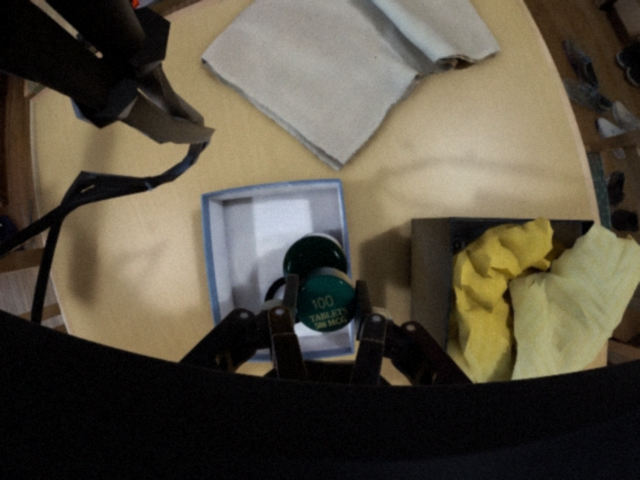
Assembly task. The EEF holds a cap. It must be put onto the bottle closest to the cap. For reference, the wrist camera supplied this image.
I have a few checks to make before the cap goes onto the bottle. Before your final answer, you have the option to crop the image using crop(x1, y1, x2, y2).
crop(260, 220, 380, 340)
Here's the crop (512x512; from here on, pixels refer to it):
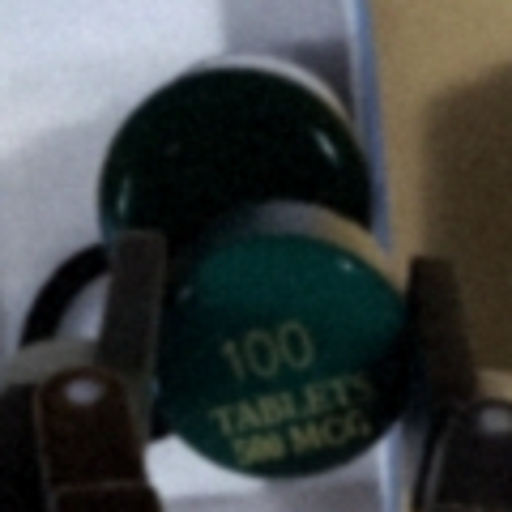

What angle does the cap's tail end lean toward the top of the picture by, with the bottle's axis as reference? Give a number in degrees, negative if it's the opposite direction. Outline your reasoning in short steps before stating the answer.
Leading end at [281, 320]
10 mm back along its center line: [281, 345]
If it were straight, that would be at [280, 334]
The difference has a component of 11.2 px toward the bottom of the picture
At about 6.43 px/mm, that's 11.2 / 6.43 = 1.7 mm
Its tail end leans asin(1.7 / 10) = 10° that way, so its leading end points toward the top of the picture
=> -10

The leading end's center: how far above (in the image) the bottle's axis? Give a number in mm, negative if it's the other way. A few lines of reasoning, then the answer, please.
Leading end at [281, 320], bottle at [228, 228]
Gap along the axis ≈ 9.2 mm
Pushed straight on, it lands at [281, 307]
Its miss has a component of 78.4 px toward the bottom of the picture
Scale that way ≈ 6.01 px/mm
Offset = 78.4 / 6.01 = 13.0 mm
=> -13.0
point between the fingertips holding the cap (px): [282, 291]
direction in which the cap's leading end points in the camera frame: [0.01, -0.23, 0.97]
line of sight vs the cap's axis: 23°
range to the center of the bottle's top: 22.5 cm
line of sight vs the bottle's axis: 10°
